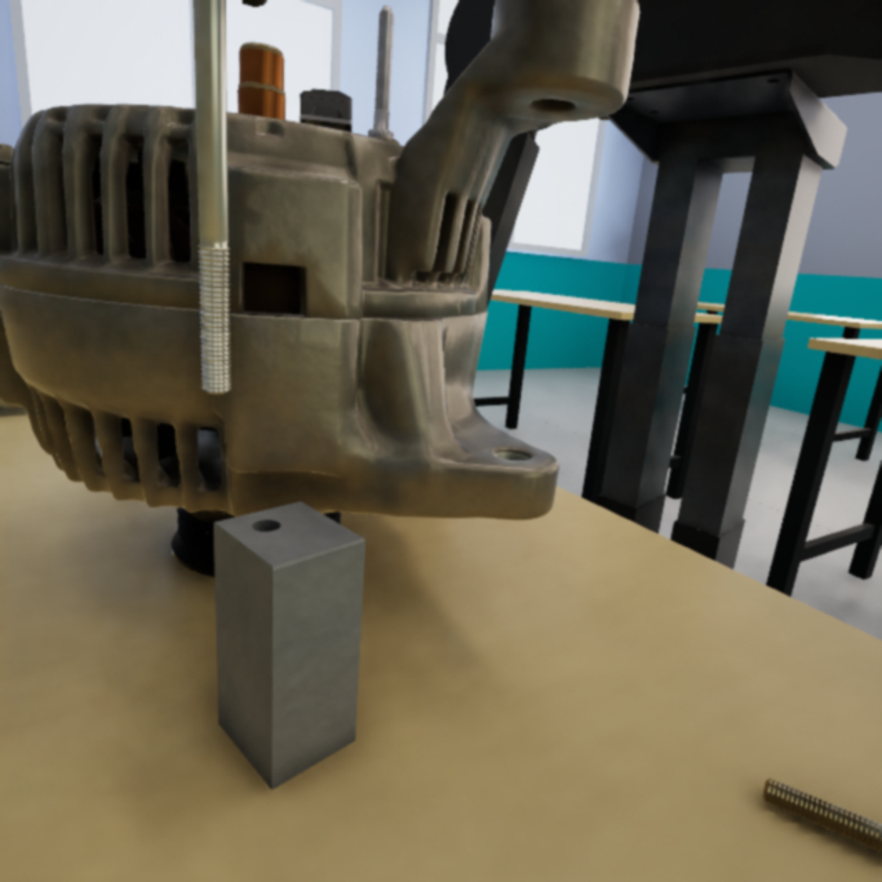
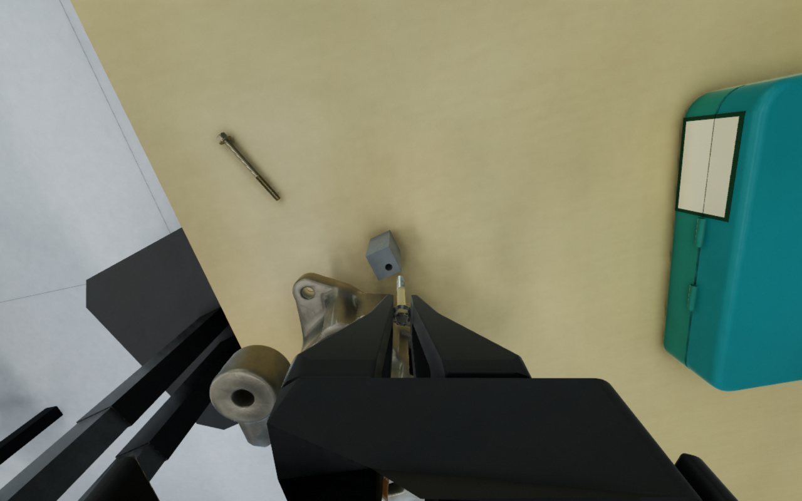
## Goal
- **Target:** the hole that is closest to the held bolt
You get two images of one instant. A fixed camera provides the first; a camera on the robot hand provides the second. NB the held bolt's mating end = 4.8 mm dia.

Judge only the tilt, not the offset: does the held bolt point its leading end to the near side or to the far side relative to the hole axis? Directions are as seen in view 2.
far side
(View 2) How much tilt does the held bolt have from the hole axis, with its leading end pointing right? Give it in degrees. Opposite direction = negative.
0
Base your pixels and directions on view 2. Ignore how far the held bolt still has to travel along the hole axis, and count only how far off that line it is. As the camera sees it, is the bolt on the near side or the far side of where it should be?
the near side
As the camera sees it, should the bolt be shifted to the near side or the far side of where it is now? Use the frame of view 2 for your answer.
the far side
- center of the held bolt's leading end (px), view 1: [216, 391]
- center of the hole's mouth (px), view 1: [266, 525]
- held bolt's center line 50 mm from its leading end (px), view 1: [210, 58]
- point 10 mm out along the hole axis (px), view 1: [266, 477]
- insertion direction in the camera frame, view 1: [-0.08, 0.96, 0.28]
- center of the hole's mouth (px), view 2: [388, 267]
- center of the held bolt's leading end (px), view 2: [400, 278]
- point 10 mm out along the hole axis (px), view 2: [388, 272]
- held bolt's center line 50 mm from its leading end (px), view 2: [401, 307]
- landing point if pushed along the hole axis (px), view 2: [400, 264]
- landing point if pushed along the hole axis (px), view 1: [219, 534]
